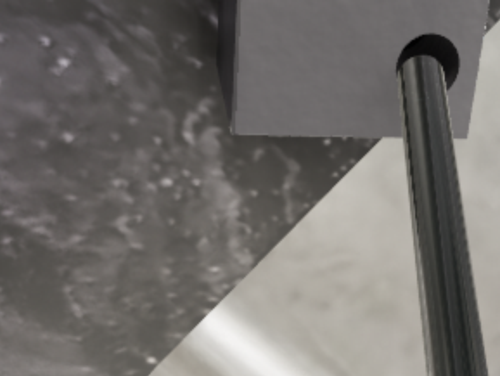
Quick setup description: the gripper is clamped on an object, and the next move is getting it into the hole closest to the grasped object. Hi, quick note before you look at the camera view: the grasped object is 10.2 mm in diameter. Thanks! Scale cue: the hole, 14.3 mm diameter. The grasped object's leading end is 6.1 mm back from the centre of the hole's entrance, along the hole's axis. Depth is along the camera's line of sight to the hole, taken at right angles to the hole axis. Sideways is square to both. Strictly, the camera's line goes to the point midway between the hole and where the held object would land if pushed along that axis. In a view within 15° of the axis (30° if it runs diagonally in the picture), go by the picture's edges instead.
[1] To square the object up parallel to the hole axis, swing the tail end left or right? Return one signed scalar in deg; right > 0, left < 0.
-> 10

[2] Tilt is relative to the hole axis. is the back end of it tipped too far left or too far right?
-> left

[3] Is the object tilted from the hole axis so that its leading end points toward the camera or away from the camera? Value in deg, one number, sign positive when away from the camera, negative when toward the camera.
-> -3
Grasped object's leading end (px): (420, 78)
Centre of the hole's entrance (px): (427, 67)
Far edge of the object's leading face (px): (431, 97)
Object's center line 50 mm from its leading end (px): (435, 200)
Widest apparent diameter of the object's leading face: 48 px
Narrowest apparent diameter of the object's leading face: 44 px
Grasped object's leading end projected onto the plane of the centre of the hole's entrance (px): (415, 68)
